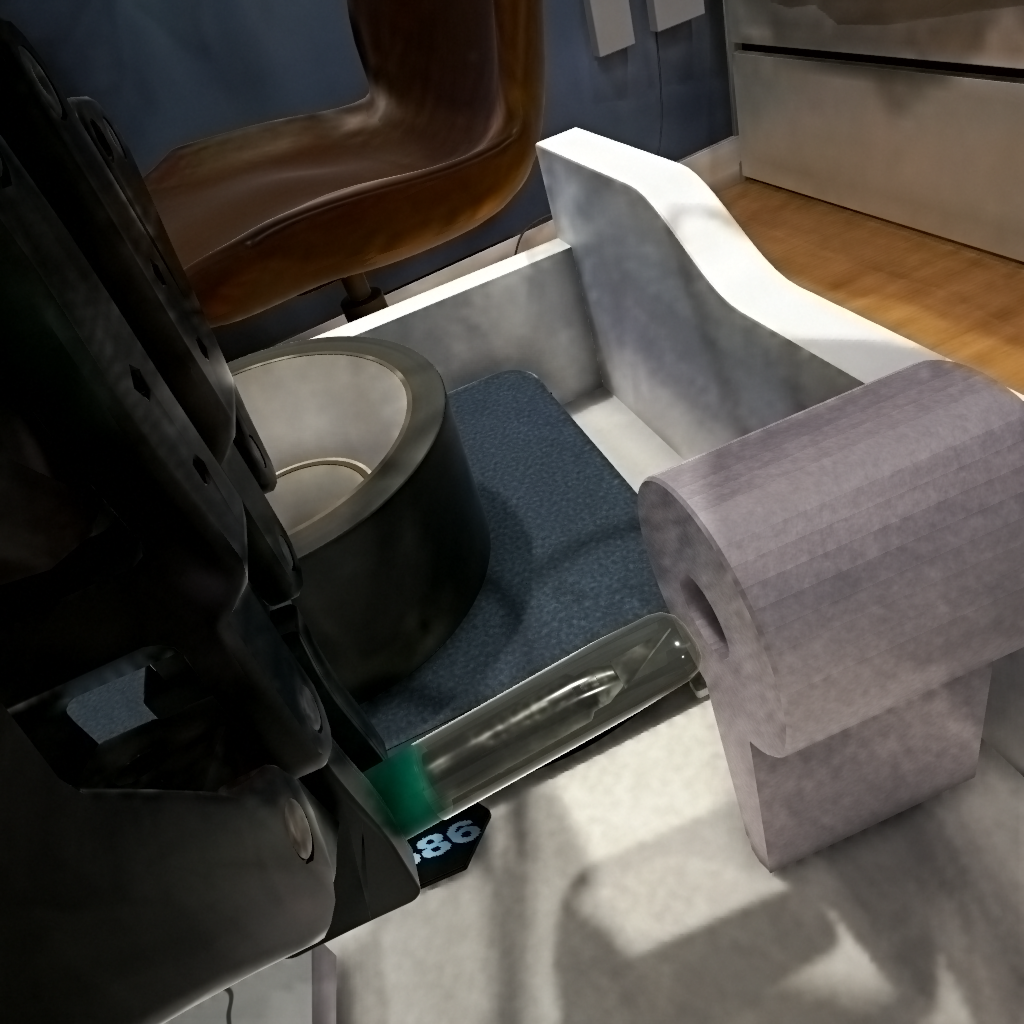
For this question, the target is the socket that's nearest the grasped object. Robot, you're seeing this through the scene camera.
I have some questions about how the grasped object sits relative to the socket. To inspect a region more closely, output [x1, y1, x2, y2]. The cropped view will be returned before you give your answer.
[310, 310, 830, 830]
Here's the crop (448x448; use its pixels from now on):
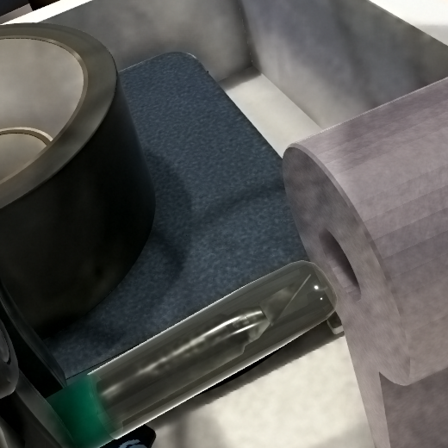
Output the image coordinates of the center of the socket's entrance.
(338, 263)
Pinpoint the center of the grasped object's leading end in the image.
(327, 279)
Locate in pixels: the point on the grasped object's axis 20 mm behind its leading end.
(228, 334)
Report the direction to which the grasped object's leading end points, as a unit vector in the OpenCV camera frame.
[0.87, -0.49, -0.01]
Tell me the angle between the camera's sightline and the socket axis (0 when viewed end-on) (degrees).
76.6
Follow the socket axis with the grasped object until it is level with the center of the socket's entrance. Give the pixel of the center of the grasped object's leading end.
(347, 270)
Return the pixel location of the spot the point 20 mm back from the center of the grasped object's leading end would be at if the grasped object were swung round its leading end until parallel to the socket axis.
(223, 325)
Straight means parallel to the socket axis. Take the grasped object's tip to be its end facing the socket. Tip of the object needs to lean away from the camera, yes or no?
Yes
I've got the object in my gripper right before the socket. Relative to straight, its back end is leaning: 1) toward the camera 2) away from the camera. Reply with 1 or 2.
2
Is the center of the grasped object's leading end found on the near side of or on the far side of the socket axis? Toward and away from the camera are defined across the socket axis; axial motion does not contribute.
near side
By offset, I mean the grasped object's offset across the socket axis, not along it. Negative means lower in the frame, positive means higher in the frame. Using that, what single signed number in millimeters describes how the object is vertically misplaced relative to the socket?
-2 mm
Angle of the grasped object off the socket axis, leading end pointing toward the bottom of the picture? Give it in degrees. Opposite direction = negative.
-5.2
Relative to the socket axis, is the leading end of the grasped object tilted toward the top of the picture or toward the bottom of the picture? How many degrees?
5.2 degrees up
